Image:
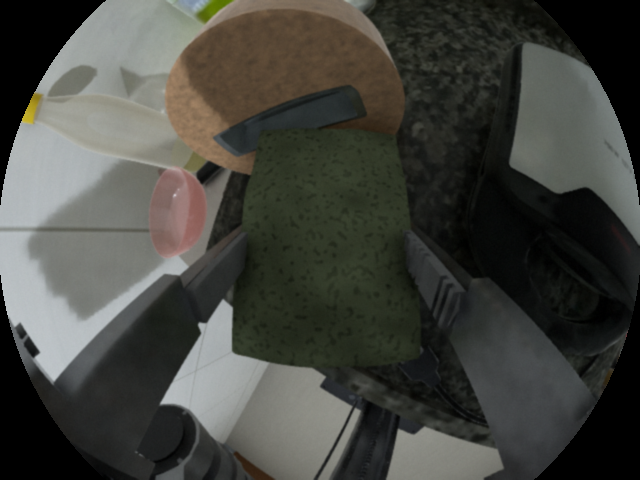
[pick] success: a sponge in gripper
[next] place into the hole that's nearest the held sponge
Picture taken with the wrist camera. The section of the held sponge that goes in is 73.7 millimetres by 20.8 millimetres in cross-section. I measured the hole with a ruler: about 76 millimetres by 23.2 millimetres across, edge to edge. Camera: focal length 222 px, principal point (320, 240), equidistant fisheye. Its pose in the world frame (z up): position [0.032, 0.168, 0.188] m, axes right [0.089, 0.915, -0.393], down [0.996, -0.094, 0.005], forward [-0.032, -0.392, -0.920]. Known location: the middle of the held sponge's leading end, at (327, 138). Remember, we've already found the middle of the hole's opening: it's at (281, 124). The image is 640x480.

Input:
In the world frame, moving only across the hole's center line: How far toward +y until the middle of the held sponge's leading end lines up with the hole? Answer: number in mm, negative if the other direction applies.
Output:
-18.6

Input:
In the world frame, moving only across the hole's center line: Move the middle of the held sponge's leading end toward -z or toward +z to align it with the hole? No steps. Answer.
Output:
+z

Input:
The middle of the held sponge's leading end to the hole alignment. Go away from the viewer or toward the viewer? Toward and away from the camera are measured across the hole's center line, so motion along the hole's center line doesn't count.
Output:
Toward

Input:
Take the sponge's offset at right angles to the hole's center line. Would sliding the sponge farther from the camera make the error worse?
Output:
Yes

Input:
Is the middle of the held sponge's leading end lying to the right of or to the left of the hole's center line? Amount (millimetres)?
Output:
24.7 mm right

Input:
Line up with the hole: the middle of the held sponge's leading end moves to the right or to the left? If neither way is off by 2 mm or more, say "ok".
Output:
Left

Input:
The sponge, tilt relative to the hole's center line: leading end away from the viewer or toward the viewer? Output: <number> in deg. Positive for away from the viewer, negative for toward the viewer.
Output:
+3

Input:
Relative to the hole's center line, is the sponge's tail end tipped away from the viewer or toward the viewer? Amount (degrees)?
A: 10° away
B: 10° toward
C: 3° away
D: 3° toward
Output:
D

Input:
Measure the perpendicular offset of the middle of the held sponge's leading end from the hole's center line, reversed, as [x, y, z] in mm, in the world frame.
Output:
[-3.5, -18.6, 17.2]

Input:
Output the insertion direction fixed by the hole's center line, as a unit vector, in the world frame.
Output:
[-0.98, 0.00, -0.20]

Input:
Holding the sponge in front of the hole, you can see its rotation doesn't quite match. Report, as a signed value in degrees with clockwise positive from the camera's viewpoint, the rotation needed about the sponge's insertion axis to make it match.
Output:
-21 degrees

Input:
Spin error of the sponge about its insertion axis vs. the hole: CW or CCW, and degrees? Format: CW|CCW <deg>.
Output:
CW 21

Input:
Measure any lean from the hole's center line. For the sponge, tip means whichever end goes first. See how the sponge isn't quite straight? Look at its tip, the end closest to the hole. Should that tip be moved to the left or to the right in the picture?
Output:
Left

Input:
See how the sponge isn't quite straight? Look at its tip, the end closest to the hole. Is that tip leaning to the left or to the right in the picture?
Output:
Right

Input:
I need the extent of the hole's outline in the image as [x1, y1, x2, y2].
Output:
[222, 91, 356, 152]

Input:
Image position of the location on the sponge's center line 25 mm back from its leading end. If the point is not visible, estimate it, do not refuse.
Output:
(327, 175)

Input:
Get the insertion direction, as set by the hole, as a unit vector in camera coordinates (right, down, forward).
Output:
[-0.01, -0.98, 0.22]

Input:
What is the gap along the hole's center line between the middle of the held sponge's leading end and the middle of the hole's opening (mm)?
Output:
3.9

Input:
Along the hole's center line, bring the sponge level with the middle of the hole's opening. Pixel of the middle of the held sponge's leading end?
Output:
(327, 133)

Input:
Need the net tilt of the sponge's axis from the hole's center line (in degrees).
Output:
4
